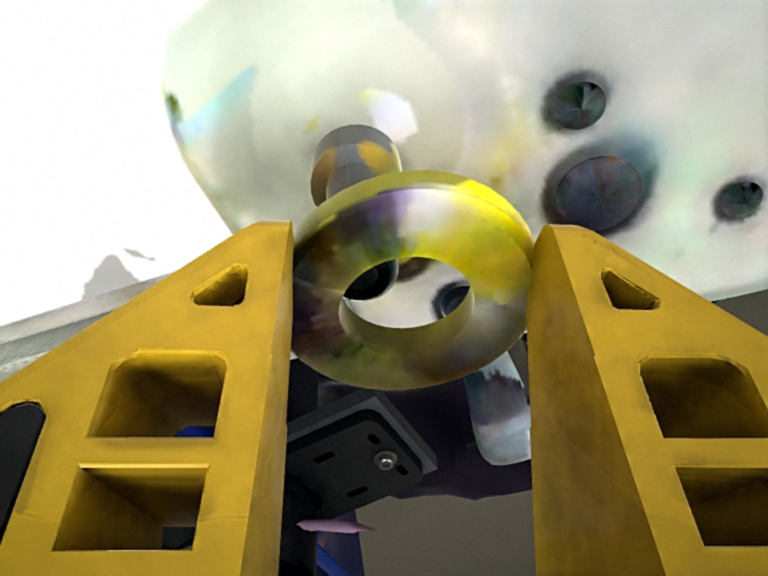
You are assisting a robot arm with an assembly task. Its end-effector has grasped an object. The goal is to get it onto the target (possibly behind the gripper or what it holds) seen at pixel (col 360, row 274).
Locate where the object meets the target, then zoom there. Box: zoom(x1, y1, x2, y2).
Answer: zoom(220, 100, 590, 470)
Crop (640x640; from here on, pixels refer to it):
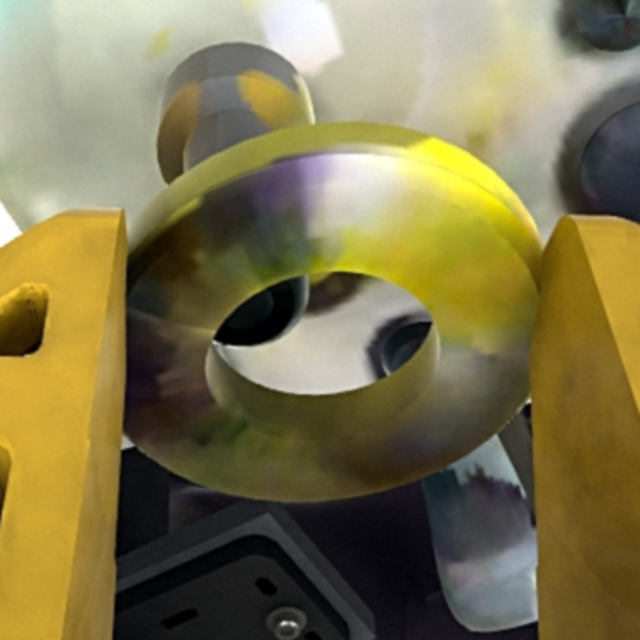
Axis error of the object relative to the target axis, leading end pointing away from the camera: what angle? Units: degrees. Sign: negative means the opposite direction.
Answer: -5
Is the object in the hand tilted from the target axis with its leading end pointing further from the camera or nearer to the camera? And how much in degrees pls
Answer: nearer, 5°
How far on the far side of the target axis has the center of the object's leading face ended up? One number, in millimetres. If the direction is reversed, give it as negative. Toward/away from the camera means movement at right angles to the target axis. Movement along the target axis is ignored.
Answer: -2
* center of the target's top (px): (242, 302)
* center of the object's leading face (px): (316, 310)
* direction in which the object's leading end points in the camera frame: [-0.03, -0.68, 0.74]
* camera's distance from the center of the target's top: 11.8 cm
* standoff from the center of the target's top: 4 mm
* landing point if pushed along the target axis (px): (313, 280)
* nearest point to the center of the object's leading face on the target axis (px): (243, 333)
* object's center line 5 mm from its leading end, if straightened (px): (320, 350)
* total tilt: 5°
